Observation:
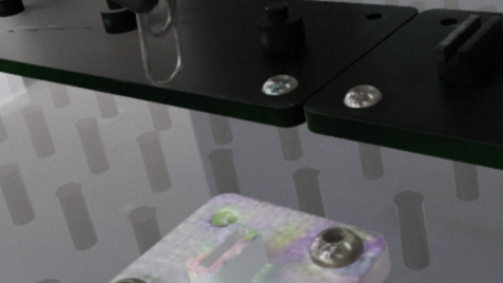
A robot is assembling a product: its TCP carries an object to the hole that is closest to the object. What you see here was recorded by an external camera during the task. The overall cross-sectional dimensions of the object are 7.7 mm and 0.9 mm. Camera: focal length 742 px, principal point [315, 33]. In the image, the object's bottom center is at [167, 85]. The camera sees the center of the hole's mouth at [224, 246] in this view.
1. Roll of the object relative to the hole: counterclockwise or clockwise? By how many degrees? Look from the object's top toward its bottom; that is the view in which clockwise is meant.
0 degrees
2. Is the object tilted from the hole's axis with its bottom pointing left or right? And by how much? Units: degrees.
Left, 6 degrees
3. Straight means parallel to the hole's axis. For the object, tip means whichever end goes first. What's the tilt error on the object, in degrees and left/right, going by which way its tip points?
6° left
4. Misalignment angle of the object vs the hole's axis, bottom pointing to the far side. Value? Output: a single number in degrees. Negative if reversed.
0
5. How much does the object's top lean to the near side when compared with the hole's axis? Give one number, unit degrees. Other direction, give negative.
0
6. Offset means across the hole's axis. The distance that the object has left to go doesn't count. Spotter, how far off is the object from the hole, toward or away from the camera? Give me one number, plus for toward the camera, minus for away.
-3.1 mm
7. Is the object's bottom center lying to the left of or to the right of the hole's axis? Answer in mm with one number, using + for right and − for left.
-2.4
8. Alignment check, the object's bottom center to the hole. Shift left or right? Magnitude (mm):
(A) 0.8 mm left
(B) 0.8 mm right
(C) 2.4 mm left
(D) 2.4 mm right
D
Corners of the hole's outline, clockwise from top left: [198, 263], [238, 227], [248, 231], [209, 267]
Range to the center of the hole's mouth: 12.6 cm
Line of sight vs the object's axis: 68 degrees
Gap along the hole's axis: 28.5 mm
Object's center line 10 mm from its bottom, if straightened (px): [152, 25]
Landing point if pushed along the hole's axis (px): [207, 240]
